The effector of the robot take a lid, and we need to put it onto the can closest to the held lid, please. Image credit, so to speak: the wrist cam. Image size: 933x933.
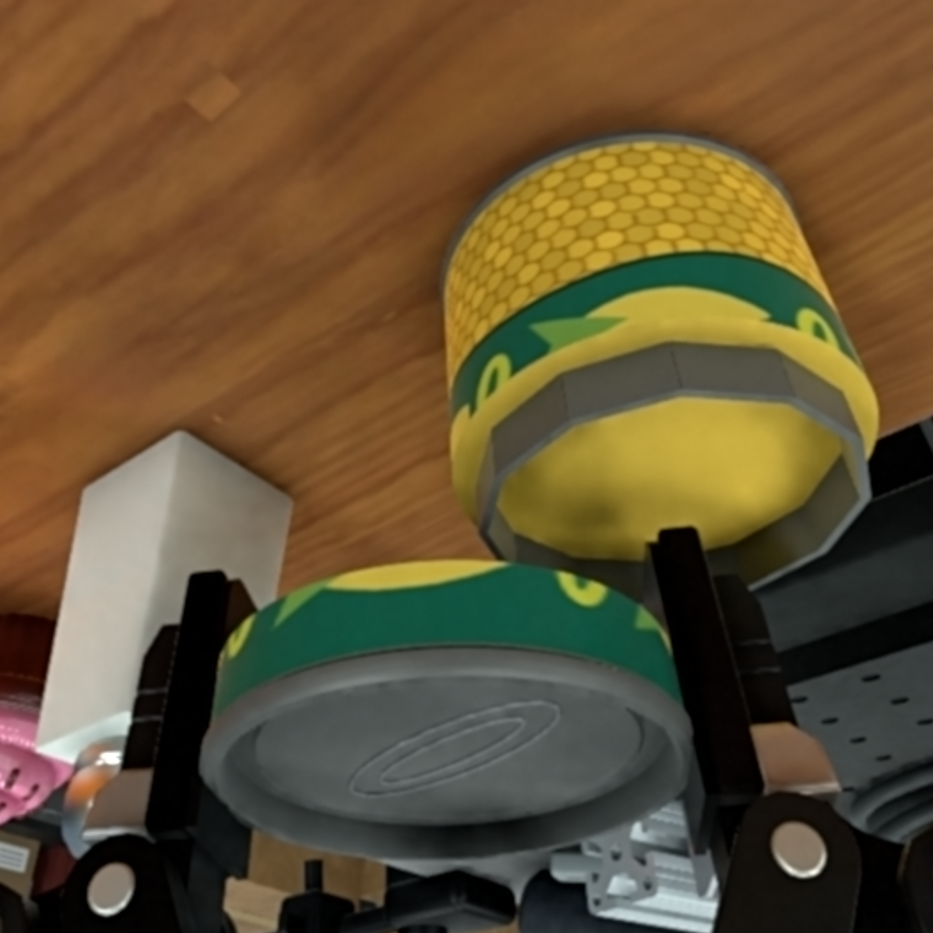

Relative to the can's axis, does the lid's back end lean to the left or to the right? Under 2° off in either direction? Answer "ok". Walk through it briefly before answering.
Leading end at (445, 682)
10 mm back along its center line: (448, 753)
If it were straight, that would be at (447, 754)
The difference has a component of 0.8 px to the right
At about 7.43 px/mm, that's 0.8 / 7.43 = 0.1 mm
Its back end leans asin(0.1 / 10) = 1° that way, so its leading end points to the left
Answer: ok
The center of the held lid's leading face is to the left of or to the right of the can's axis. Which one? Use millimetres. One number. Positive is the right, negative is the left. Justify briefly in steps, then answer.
Leading end at (445, 682), can at (670, 516)
Gap along the axis ≈ 19.5 mm
Pushed straight on, it lands at (441, 562)
Its miss has a component of 233.1 px to the left
Scale that way ≈ 6.71 px/mm
Offset = 233.1 / 6.71 = 34.7 mm
Answer: -34.7
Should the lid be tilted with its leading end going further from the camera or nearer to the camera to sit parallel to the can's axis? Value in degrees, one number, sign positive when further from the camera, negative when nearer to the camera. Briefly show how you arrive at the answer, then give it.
Leading end at (445, 682)
10 mm back along its center line: (448, 753)
If it were straight, that would be at (447, 754)
The difference has a component of 0.7 px nearer to the camera
At about 2.95 px/mm, that's 0.7 / 2.95 = 0.2 mm
Its back end leans asin(0.2 / 10) = 1° that way, so its leading end points further from the camera
Answer: -1
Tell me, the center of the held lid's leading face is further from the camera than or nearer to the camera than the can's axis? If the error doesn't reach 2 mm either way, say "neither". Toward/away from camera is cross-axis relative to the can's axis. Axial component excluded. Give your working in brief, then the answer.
Leading end at (445, 682), can at (670, 516)
Gap along the axis ≈ 19.5 mm
Pushed straight on, it lands at (441, 562)
Its miss has a component of 21.9 px further from the camera
Scale that way ≈ 3.59 px/mm
Offset = 21.9 / 3.59 = 6.1 mm
Answer: Further
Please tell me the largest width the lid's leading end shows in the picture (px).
451
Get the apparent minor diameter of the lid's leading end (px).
207
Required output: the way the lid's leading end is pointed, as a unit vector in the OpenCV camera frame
[-0.02, -0.73, 0.68]
